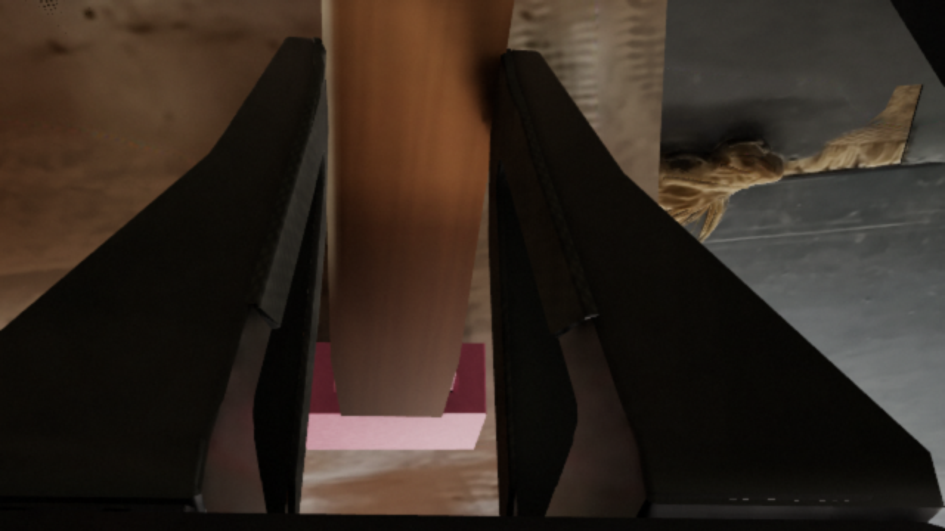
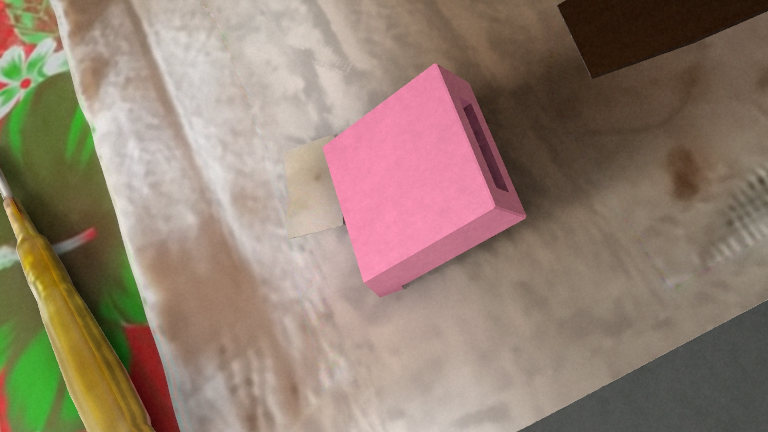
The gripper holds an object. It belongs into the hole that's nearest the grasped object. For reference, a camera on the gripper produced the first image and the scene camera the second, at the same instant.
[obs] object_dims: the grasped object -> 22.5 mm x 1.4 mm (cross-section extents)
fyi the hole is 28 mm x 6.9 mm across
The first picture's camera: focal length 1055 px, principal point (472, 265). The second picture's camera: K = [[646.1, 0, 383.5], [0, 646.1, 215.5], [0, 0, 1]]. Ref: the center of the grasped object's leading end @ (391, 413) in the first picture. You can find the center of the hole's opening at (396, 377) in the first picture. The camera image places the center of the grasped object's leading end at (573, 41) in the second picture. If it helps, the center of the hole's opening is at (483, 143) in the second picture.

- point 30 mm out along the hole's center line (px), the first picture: (396, 340)
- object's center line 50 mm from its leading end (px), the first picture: (402, 250)
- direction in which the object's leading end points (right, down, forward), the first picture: [-0.09, 0.61, 0.79]
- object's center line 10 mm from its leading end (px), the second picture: (620, 20)
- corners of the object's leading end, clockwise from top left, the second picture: (556, 4), (591, 76), (591, 79), (557, 8)
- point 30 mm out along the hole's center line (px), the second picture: (588, 76)
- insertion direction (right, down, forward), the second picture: [-0.74, 0.46, 0.49]
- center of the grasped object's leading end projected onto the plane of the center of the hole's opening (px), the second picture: (449, 125)
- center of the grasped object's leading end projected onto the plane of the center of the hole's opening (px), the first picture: (392, 446)

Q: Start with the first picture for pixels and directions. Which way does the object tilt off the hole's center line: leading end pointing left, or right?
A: left

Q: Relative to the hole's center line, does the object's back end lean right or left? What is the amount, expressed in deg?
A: right, 2°

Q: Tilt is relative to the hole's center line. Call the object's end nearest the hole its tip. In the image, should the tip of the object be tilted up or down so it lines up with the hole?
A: up

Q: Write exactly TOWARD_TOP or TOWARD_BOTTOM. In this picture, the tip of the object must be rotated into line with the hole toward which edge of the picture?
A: TOWARD_TOP

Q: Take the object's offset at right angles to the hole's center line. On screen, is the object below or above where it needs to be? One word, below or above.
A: below

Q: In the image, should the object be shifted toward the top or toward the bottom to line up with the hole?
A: Toward the top
